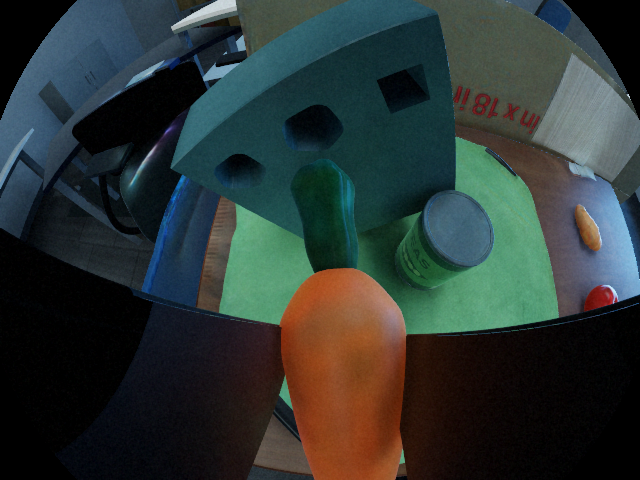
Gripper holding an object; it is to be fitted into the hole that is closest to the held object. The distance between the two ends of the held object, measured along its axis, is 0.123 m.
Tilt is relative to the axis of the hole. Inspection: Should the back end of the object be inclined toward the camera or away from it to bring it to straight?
The back end should be inclined 4° toward the camera.
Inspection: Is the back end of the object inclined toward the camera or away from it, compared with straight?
The back end is inclined 4° away from the camera.
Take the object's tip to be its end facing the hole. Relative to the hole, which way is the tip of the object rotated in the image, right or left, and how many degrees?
Right, 2 degrees
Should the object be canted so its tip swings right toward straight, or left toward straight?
Left
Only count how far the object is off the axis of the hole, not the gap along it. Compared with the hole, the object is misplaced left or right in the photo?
Left
